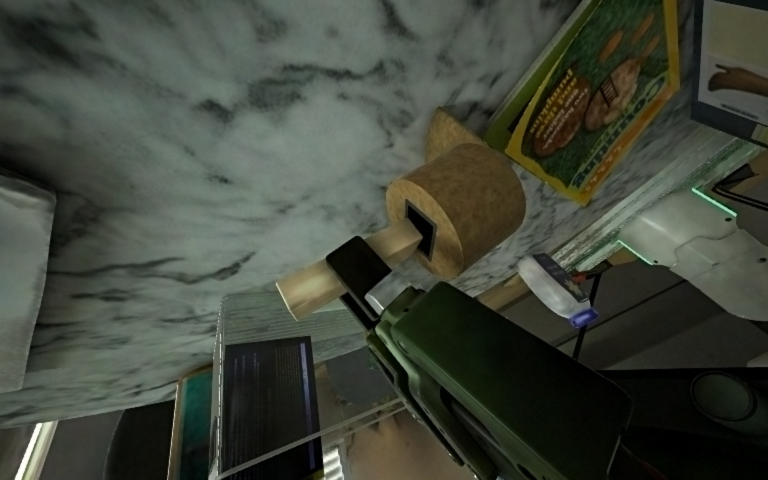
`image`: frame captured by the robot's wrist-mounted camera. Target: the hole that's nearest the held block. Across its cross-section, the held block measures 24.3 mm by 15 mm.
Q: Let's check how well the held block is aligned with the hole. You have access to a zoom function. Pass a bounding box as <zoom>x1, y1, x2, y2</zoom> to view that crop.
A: <zoom>210, 170, 440, 400</zoom>
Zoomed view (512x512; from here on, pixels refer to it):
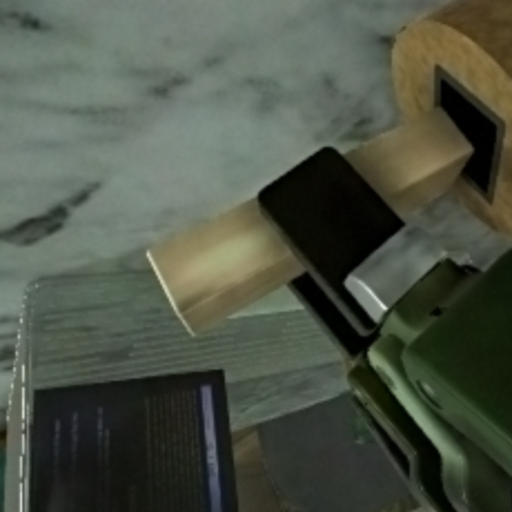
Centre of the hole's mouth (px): (465, 138)
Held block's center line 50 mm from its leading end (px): (281, 237)
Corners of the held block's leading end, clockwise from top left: (441, 104), (476, 149), (449, 190), (420, 150)
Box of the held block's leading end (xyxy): [420, 104, 476, 190]
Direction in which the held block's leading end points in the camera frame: [0.82, -0.42, 0.39]
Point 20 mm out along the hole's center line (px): (404, 178)
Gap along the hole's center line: 3.3 mm
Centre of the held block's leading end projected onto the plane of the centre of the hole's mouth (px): (455, 143)
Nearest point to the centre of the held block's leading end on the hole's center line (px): (455, 144)
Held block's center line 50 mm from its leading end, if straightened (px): (287, 253)
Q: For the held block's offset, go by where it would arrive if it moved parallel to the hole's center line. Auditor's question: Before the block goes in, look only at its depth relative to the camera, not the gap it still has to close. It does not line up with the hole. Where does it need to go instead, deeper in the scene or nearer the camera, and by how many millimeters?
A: Nearer the camera, 7.2 mm
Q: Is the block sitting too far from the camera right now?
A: Yes
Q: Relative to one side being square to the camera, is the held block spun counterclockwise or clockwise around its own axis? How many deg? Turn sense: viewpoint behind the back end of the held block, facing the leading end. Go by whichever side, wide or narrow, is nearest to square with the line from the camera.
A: Counterclockwise, 17.8°
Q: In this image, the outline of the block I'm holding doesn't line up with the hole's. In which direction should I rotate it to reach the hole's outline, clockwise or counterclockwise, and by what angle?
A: Counterclockwise, 13.3°.
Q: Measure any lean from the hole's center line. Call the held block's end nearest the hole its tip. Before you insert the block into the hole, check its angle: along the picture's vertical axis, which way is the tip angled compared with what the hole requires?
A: Down
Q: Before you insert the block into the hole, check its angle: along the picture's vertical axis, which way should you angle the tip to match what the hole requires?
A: Up
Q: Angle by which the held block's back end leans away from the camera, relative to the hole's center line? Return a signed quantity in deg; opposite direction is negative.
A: -5.8
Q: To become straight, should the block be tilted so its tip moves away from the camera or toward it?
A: It should be tilted so its tip moves toward the camera.
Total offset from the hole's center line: 7.2 mm
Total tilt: 7.4°
